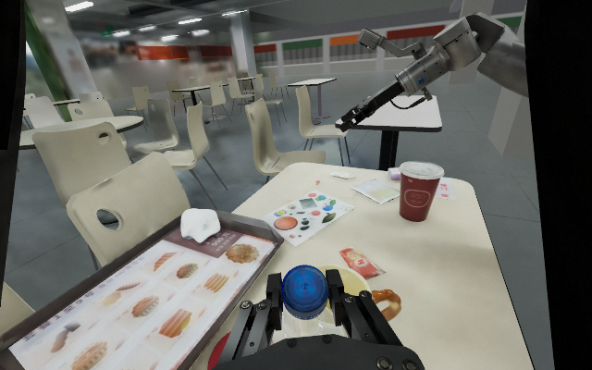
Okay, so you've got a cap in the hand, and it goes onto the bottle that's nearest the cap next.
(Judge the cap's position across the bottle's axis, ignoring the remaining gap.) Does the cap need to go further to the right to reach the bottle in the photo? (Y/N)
N
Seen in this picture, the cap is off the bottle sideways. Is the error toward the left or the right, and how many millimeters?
Toward the right, 3 mm
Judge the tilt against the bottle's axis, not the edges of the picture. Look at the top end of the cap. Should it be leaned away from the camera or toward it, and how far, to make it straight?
Away from the camera, 18.9 degrees
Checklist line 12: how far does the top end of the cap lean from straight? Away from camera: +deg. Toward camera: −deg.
-18.9°
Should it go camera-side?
Yes.
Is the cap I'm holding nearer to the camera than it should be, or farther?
It's farther than it should be.
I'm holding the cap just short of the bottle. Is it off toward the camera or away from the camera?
It's off away from the camera.
